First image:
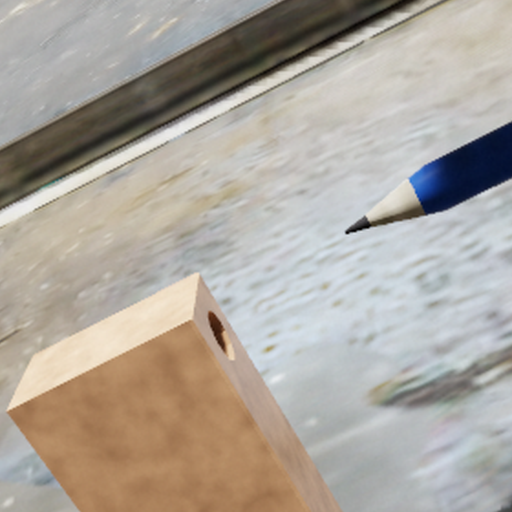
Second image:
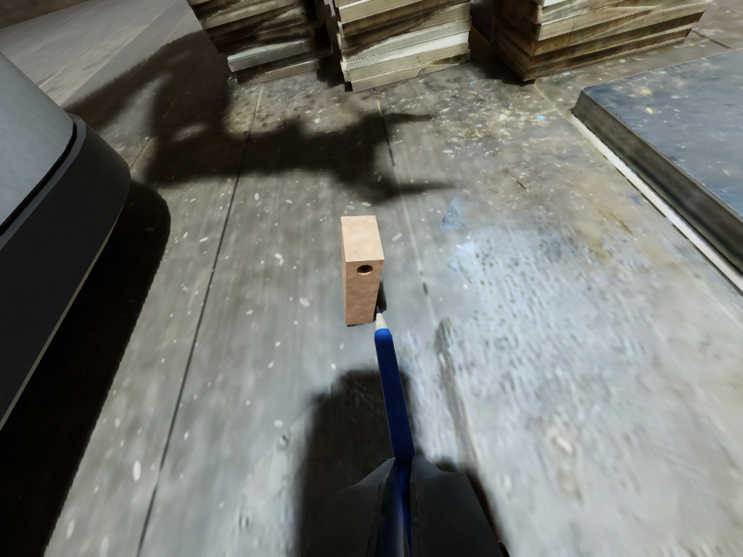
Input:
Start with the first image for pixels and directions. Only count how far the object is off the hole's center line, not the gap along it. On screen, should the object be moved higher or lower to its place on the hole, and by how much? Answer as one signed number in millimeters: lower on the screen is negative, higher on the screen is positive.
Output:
-5.6 mm
